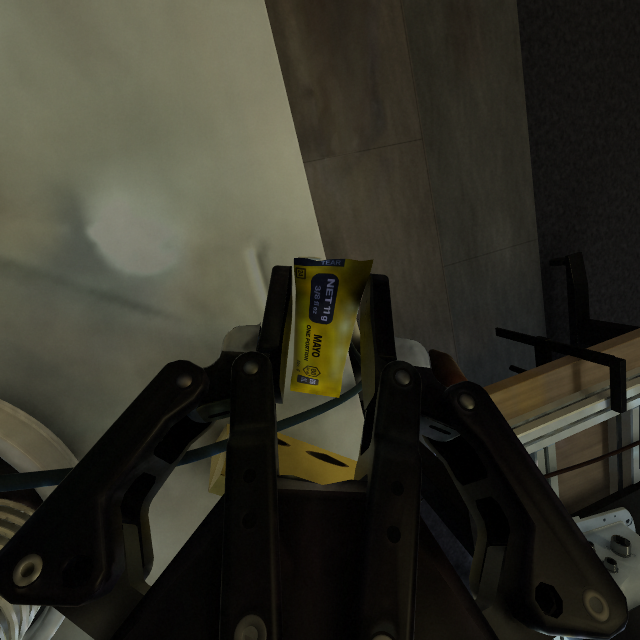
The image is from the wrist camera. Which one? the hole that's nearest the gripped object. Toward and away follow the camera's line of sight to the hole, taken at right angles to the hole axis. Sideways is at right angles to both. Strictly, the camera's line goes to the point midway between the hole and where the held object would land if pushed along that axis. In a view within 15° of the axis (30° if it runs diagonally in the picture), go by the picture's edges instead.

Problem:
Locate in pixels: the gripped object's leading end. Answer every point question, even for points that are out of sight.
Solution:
[314, 394]

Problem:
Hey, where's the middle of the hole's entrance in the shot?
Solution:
[267, 437]

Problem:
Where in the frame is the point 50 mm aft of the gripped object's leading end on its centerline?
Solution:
[322, 341]

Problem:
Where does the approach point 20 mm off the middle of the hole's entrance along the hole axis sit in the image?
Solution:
[278, 422]

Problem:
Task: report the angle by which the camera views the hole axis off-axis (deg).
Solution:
35 degrees

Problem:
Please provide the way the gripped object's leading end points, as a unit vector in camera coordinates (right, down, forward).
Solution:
[-0.08, 0.67, 0.74]

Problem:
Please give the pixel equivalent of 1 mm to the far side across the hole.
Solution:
1.3

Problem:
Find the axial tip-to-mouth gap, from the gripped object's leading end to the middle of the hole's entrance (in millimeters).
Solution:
57 mm

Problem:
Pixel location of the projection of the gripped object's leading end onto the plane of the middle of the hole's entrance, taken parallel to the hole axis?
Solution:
[276, 440]

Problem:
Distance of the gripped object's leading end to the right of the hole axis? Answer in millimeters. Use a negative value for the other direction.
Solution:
6

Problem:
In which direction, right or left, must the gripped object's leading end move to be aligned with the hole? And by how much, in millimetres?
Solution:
left, 6 mm

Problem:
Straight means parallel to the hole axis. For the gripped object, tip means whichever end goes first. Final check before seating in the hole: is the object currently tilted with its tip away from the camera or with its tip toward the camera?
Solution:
It is tilted with its tip 19° away from the camera.

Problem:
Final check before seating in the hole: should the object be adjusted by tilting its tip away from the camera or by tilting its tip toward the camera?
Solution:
It should be adjusted by tilting its tip 19° toward the camera.

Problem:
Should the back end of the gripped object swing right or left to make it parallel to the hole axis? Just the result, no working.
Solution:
right
